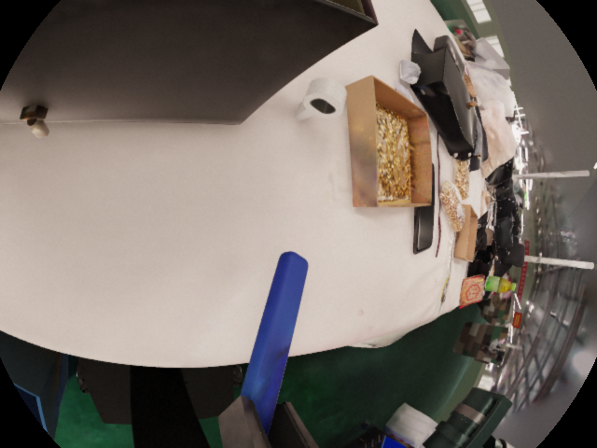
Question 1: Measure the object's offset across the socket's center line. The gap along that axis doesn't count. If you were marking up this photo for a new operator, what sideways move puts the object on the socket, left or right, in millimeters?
Left, 9.3 mm

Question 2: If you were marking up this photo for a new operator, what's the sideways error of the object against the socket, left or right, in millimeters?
Right, 9.3 mm

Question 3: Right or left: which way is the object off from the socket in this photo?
It's off to the right.

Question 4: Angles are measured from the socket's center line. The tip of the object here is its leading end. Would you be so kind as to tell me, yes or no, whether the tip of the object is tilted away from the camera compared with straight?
Yes

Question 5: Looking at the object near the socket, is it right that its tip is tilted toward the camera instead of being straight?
No

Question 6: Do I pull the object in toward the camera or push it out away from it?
Push it out away from the camera, 6.9 mm.
